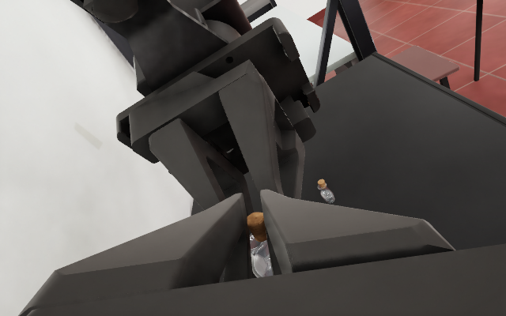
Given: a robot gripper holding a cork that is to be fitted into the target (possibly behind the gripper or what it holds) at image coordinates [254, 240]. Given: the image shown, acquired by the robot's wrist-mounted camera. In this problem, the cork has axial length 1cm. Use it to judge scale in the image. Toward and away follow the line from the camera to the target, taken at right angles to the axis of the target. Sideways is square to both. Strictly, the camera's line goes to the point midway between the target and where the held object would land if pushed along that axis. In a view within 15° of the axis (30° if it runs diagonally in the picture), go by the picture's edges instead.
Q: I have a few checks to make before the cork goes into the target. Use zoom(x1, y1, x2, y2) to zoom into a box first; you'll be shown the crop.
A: zoom(220, 170, 320, 270)
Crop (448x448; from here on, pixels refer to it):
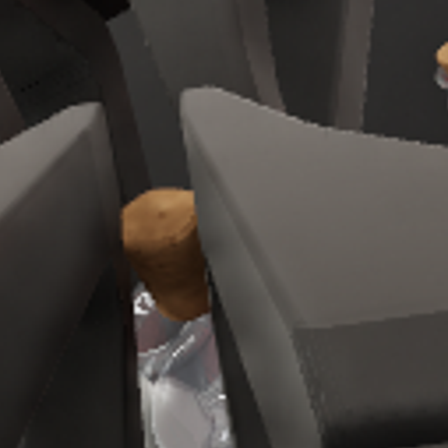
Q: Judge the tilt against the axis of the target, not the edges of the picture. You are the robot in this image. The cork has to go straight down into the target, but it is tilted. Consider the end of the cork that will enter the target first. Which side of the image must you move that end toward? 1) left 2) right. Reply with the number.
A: 2
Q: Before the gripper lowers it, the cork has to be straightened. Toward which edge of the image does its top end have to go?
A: Left
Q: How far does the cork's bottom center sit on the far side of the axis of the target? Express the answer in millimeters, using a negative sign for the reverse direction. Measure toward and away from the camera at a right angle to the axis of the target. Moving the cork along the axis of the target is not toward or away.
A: -3.3
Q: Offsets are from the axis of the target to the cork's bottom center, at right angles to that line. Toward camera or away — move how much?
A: 3.3 mm away from the camera.
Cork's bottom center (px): (192, 304)
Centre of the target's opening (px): (156, 315)
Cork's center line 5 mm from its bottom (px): (174, 259)
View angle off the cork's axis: 49°
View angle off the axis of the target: 51°
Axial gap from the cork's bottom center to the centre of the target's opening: 1.1 mm
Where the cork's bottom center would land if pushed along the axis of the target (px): (198, 312)
